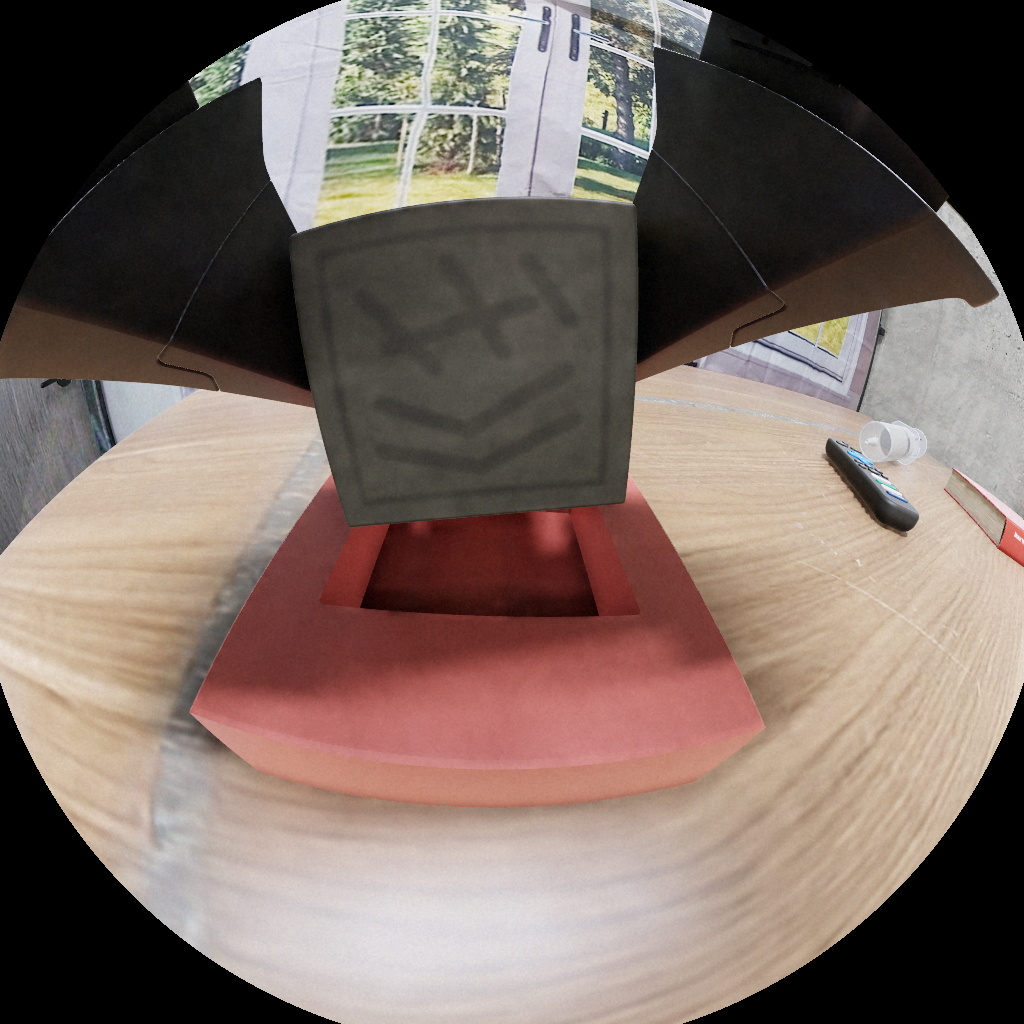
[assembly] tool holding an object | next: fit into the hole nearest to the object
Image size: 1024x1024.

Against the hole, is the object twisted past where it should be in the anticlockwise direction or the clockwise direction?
anticlockwise
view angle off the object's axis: 67 degrees
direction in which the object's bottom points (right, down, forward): [0.05, 0.85, 0.53]
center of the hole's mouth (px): (482, 513)
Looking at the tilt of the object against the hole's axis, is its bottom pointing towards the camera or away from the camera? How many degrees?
towards, 2 degrees
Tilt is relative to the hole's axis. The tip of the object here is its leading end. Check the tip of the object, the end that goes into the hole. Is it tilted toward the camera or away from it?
Toward the camera
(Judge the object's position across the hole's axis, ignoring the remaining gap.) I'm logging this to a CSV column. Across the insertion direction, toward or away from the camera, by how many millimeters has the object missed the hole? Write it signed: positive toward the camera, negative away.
-11.3
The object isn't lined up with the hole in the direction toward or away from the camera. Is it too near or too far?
Too far
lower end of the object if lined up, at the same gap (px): (484, 477)
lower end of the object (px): (483, 455)
